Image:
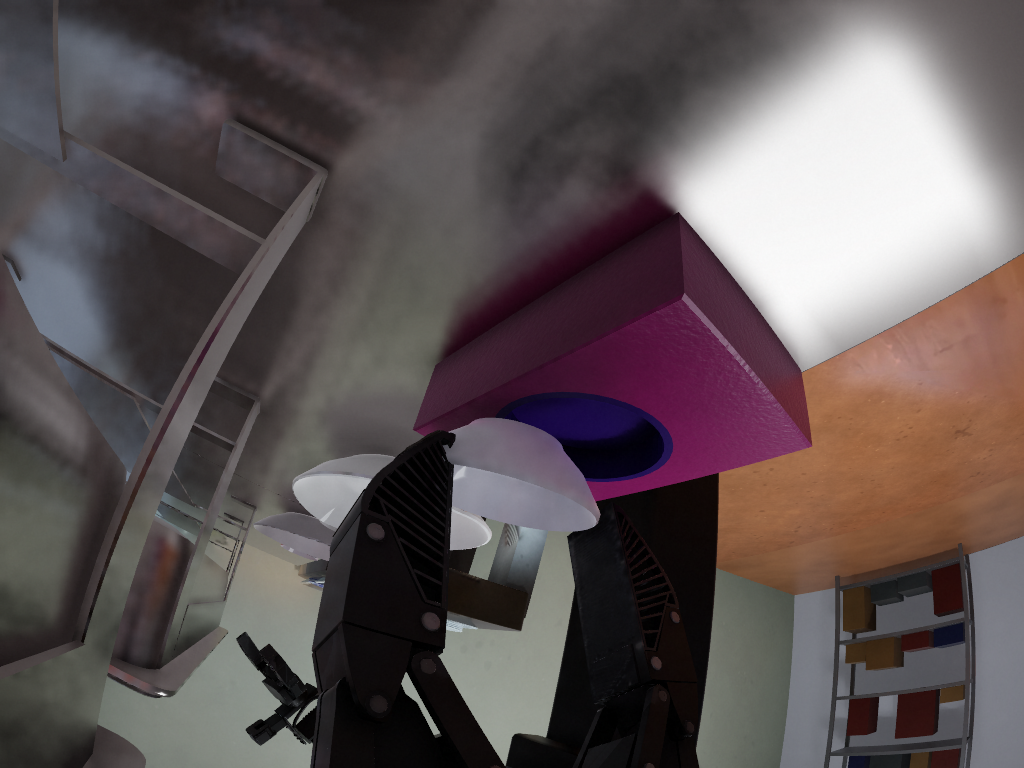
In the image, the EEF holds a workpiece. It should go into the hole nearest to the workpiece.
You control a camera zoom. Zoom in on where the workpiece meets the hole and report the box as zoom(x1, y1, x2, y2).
zoom(270, 180, 730, 640)
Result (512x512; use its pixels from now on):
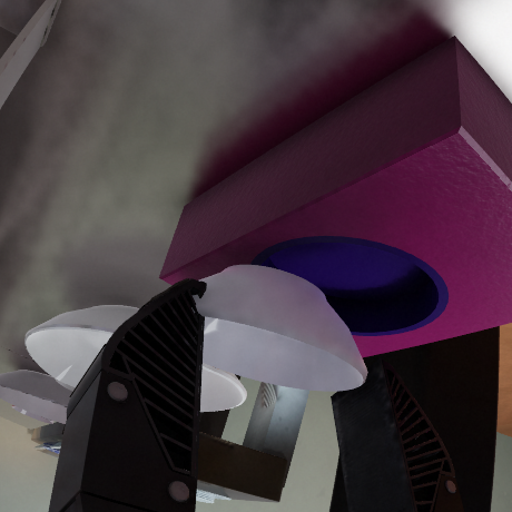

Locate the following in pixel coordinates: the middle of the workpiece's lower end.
(273, 289)

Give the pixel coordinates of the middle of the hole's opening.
(347, 293)

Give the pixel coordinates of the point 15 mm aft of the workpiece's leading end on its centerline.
(261, 332)

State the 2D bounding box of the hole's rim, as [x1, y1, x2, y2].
[257, 242, 438, 332]

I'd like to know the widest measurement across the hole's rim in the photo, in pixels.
183 px

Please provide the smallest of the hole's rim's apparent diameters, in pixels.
87 px

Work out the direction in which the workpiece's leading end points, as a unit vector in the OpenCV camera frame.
[0.25, -0.86, 0.45]

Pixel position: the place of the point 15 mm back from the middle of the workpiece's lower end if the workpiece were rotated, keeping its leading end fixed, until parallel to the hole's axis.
(263, 330)

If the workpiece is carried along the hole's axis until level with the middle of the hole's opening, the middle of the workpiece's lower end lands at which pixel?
(277, 270)

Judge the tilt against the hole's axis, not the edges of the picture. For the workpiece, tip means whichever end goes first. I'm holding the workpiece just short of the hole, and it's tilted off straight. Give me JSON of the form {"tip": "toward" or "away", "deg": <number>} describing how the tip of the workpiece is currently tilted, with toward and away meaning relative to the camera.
{"tip": "toward", "deg": 6}

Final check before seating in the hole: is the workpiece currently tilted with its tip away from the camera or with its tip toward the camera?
It is tilted with its tip 6° toward the camera.

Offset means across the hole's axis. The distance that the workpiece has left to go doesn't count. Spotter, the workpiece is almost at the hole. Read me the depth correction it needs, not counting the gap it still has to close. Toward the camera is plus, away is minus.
-7.2 mm

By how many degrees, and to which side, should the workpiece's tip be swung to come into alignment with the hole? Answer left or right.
3 degrees, left

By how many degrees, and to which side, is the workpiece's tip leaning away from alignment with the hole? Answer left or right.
3 degrees, right
